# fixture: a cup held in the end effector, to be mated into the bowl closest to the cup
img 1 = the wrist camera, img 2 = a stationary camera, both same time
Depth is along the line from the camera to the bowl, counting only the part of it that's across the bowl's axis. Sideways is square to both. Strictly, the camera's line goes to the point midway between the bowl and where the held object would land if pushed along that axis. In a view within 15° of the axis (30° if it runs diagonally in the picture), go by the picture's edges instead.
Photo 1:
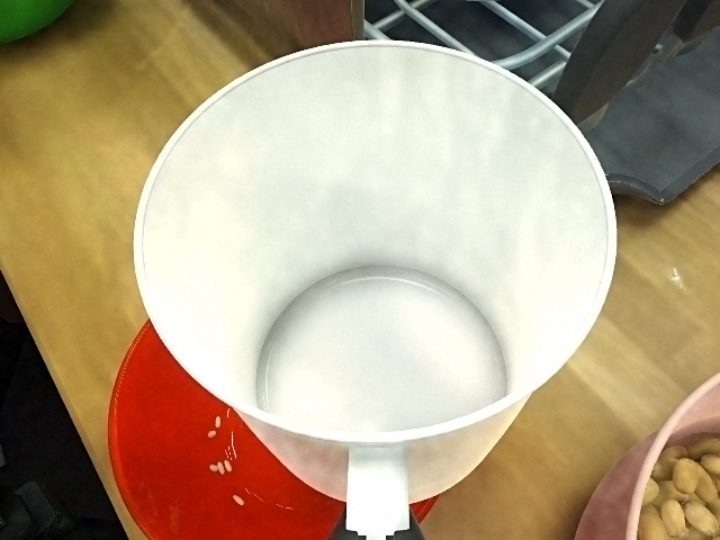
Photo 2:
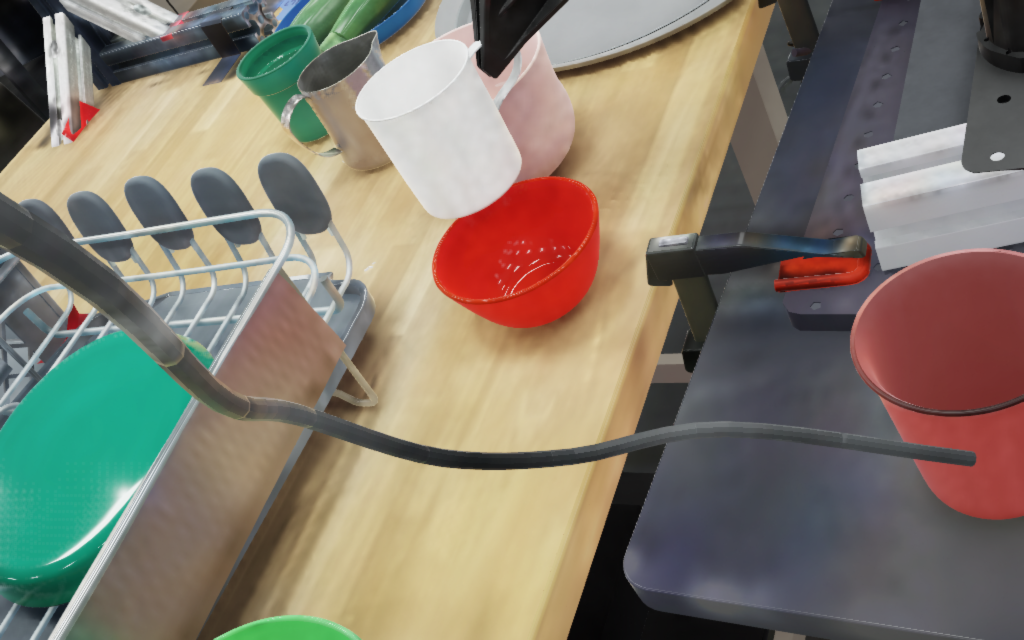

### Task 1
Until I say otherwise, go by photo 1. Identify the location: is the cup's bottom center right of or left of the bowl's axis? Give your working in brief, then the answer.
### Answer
Bottom at [380, 376], bowl at [284, 397]
Gap along the axis ≈ 27.4 mm
Pushed straight in, it lands at [383, 405]
Its miss has a component of 90.7 px right
Scale that way ≈ 3.22 px/mm
Offset = 90.7 / 3.22 = 28.2 mm
=> Right
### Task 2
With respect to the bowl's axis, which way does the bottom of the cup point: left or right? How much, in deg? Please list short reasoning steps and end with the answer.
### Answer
Bottom at [380, 376]
50 mm back along its center line: [375, 291]
If it were straight, that would be at [371, 292]
The difference has a component of 4.6 px right
At about 5.02 px/mm, that's 4.6 / 5.02 = 0.9 mm
Its upper end leans asin(0.9 / 50) = 1° that way, so its bottom points left
=> Left, 1°
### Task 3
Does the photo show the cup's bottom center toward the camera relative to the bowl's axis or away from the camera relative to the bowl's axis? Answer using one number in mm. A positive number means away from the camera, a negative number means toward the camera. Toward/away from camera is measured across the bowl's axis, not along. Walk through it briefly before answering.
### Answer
Photo 1: bottom at [380, 376], bowl at [284, 397]
Photo 2: bottom at [474, 184], bowl at [513, 236]
Let g be the gap along the axis, d the offset away from photo 1's camera, and s the offset to the right in photo 1
s ≈ 28.2 mm
In photo 1 it looks -8.8 mm out along the axis: 0.35 g + 0.92 d - 0.2 s = -8.8
In photo 2 it looks 40.1 mm out along the axis: 0.82 g - 0.32 d + 0.46 s = 40.1
Solving: g = 27.6 mm, d = -13.9 mm
=> -13.9
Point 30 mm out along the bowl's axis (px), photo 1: [264, 364]
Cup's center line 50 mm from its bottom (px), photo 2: [435, 120]
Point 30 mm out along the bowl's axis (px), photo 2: [492, 200]
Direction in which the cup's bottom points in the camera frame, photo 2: [0.43, 0.67, 0.60]
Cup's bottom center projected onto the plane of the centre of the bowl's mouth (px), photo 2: [493, 216]
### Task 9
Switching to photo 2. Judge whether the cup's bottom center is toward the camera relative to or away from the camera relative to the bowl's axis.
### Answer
Away
